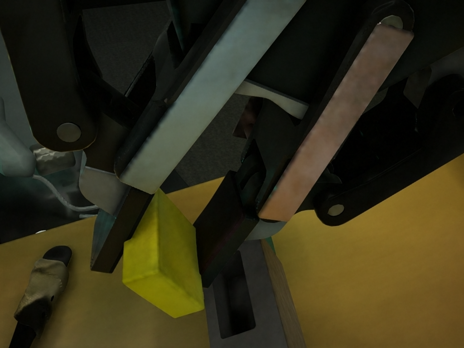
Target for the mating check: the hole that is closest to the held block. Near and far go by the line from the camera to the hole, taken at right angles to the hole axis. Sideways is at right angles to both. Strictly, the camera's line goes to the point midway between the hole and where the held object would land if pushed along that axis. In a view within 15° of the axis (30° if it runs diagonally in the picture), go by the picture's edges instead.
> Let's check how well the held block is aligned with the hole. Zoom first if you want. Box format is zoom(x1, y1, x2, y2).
zoom(100, 158, 290, 348)
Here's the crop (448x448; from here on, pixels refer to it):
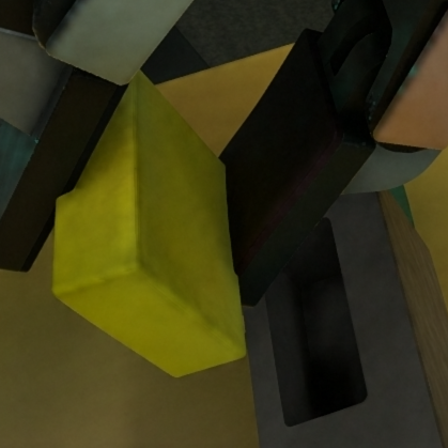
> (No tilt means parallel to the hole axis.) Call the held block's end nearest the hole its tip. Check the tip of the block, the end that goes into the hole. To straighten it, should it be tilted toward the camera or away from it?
Toward the camera
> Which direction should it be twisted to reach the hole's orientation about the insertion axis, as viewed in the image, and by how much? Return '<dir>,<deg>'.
counterclockwise,2
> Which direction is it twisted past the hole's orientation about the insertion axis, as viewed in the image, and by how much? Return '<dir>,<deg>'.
clockwise,2
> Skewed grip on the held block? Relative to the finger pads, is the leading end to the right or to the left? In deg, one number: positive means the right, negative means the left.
+53
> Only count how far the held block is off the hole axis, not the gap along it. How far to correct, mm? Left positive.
-7 mm
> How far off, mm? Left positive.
7 mm
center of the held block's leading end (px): (205, 270)
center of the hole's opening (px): (308, 314)
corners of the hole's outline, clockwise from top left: (257, 242), (329, 213), (368, 399), (284, 431)
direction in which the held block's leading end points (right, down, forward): [0.40, 0.60, 0.69]
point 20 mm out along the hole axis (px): (253, 254)
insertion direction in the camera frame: [0.41, 0.63, 0.66]
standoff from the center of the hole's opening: 0.024 m
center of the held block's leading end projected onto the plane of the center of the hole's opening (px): (277, 342)
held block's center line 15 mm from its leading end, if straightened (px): (152, 217)
